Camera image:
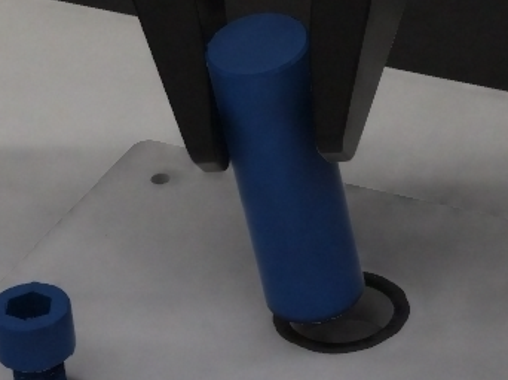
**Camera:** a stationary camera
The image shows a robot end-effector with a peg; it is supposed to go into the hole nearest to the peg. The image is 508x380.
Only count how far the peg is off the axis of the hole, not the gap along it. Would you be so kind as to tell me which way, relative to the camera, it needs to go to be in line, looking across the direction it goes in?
Away from the camera

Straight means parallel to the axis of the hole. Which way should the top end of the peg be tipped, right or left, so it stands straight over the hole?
It should be tipped right.

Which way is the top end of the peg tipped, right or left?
It's tipped left.

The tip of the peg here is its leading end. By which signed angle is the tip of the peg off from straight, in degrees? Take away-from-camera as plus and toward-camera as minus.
+5.0°

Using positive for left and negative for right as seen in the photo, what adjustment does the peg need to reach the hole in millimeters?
-4 mm
